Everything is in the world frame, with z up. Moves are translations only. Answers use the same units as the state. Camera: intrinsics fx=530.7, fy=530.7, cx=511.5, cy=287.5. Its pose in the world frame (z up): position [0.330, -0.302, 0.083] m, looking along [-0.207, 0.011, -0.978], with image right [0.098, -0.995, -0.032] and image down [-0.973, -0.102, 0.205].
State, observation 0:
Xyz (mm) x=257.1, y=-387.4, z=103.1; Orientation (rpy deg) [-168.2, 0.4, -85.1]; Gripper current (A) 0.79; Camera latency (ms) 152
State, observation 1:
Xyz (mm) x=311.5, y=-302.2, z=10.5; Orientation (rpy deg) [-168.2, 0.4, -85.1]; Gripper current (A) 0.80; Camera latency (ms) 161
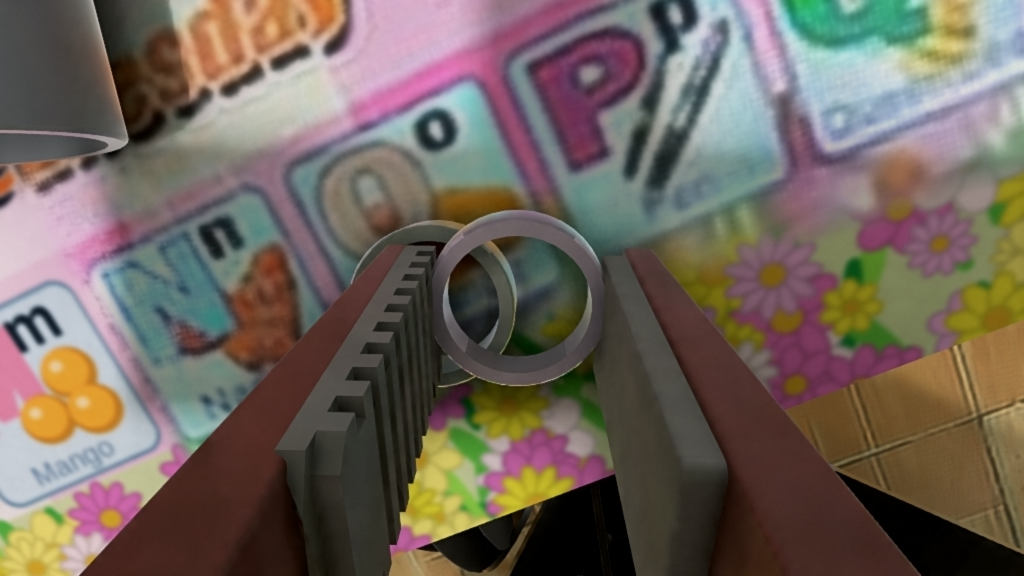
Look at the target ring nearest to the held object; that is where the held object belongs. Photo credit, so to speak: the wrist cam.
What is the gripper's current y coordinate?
-302.2 mm

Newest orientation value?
[-168.2, 0.4, -85.1]

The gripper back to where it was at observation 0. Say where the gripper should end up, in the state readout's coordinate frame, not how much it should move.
x=257.1, y=-387.4, z=103.1

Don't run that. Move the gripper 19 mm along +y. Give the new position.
x=311.5, y=-283.2, z=10.5

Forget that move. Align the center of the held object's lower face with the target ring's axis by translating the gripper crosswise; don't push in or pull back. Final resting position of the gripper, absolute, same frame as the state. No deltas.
x=307.5, y=-289.9, z=10.5
